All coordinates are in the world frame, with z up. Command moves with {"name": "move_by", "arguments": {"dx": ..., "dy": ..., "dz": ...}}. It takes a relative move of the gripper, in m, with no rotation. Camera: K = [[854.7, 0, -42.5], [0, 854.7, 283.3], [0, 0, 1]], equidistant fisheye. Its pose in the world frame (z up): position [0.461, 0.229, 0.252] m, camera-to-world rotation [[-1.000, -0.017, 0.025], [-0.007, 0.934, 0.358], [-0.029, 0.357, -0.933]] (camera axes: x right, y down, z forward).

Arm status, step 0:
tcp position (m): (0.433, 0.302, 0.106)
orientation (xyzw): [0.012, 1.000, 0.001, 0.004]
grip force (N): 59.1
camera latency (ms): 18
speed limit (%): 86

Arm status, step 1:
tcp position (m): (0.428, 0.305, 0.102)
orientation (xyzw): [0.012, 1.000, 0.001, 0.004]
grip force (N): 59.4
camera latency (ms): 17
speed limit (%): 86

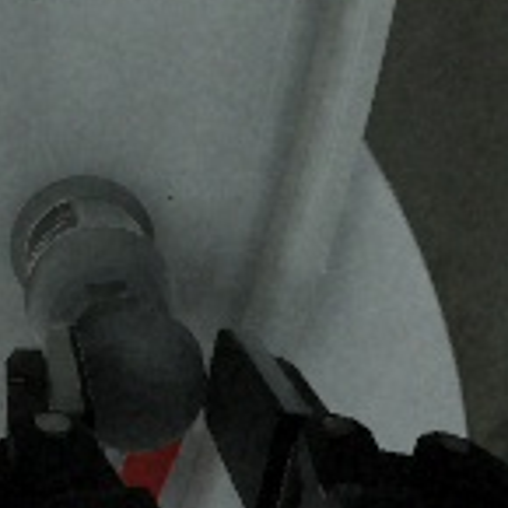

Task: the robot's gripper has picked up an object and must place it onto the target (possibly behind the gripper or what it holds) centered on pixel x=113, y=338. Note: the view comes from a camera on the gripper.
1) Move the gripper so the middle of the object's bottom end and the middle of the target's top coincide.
{"name": "move_by", "arguments": {"dx": 0.001, "dy": 0.002, "dz": -0.024}}
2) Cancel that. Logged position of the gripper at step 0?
(0.433, 0.302, 0.106)
